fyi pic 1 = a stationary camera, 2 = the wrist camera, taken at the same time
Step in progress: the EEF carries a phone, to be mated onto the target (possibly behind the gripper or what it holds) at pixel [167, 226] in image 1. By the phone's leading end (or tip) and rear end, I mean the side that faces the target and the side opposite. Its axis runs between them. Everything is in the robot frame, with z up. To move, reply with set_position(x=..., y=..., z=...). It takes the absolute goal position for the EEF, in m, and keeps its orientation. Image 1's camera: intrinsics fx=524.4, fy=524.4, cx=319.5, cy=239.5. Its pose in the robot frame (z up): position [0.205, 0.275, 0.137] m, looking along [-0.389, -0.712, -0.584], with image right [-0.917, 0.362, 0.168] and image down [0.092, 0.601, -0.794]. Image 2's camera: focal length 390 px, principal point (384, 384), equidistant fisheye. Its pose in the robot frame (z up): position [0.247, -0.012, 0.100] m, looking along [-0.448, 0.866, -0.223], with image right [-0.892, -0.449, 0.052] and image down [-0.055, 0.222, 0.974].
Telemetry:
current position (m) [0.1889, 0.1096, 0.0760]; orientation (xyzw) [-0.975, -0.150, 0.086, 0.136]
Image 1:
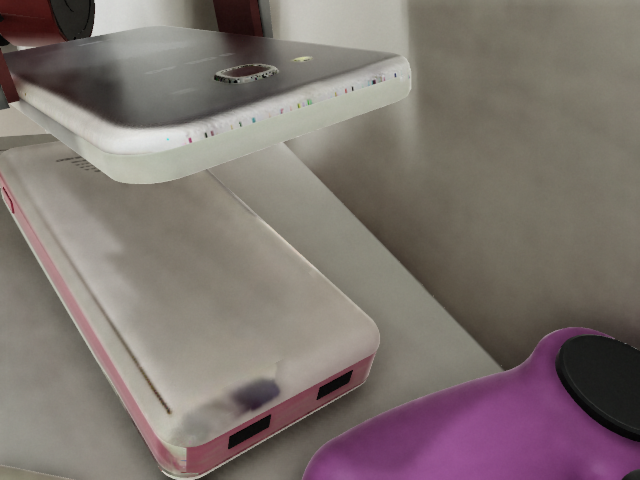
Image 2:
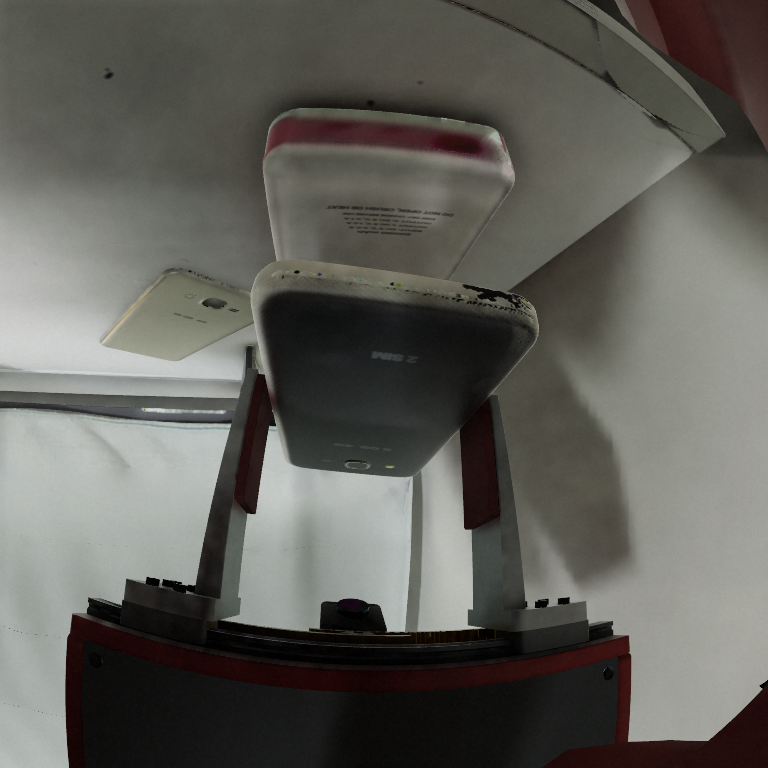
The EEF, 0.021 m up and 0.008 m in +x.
set_position(x=0.1969, y=0.1096, z=0.0970)
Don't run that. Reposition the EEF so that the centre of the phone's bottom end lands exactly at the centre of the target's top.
set_position(x=0.1865, y=0.1120, z=0.0273)
